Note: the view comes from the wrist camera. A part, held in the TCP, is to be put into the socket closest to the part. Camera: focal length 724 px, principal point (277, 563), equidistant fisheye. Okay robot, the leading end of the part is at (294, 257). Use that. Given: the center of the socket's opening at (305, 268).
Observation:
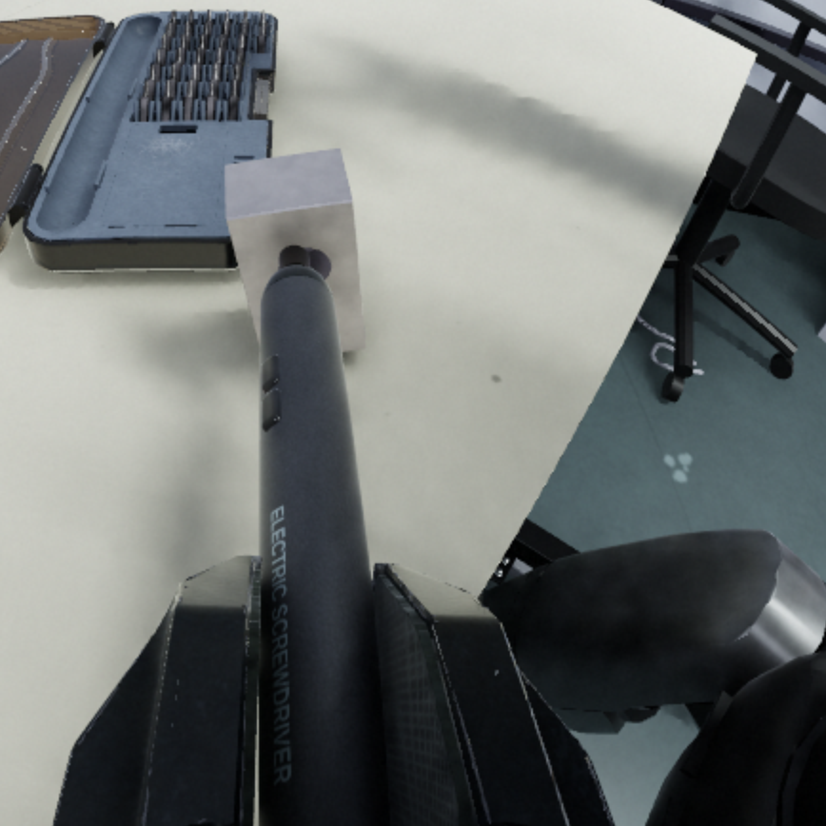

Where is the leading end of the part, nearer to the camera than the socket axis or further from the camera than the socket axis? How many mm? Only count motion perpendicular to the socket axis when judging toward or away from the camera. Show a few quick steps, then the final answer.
Leading end at (294, 257), socket at (305, 268)
Gap along the axis ≈ 1.8 mm
Pushed straight in, it lands at (293, 253)
Its miss has a component of 16.4 px nearer to the camera
Scale that way ≈ 3.0 px/mm
Offset = 16.4 / 3.0 = 5.5 mm
So: nearer, 5.5 mm
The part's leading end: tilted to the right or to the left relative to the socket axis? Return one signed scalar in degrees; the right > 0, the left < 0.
1
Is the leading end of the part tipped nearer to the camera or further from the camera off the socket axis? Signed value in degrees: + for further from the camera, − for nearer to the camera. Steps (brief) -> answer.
Leading end at (294, 257)
50 mm back along its center line: (302, 376)
If it were straight, that would be at (312, 416)
The difference has a component of 35.7 px nearer to the camera
At about 3.2 px/mm, that's 35.7 / 3.2 = 11.2 mm
Its tail end leans asin(11.2 / 50) = 13° that way, so its leading end points further from the camera
So: 13
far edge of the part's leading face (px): (295, 271)
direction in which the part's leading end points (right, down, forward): [-0.01, -0.78, 0.63]
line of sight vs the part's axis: 27°
